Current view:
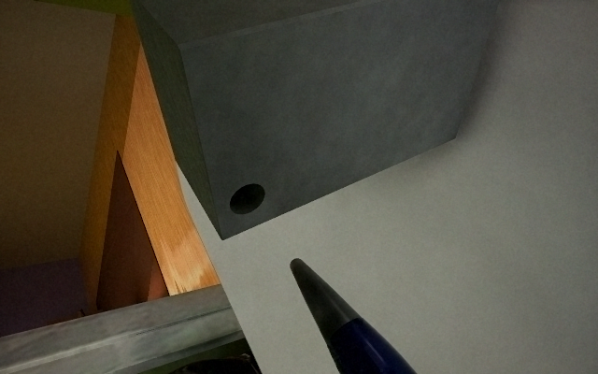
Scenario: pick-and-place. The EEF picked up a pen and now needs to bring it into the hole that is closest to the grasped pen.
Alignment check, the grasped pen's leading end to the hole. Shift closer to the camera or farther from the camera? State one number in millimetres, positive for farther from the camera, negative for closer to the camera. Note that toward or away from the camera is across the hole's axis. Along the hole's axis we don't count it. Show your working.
Leading end at (294, 261), hole at (247, 199)
Gap along the axis ≈ 20.0 mm
Pushed straight in, it lands at (253, 204)
Its miss has a component of 7.6 px farther from the camera
Scale that way ≈ 2.7 px/mm
Offset = 7.6 / 2.7 = 2.8 mm
Answer: -2.8
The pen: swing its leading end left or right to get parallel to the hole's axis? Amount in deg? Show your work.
Leading end at (294, 261)
20 mm back along its center line: (349, 338)
If it were straight, that would be at (348, 338)
The difference has a component of 0.9 px right
At about 5.44 px/mm, that's 0.9 / 5.44 = 0.2 mm
Its tail end leans asin(0.2 / 20) = 1° that way, so its leading end points left
Answer: 1 degree right
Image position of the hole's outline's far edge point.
(254, 209)
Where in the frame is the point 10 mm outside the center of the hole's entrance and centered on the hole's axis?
(266, 226)
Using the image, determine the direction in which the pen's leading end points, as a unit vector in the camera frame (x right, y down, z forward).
[-0.52, -0.59, 0.62]
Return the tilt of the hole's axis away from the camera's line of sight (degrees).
48
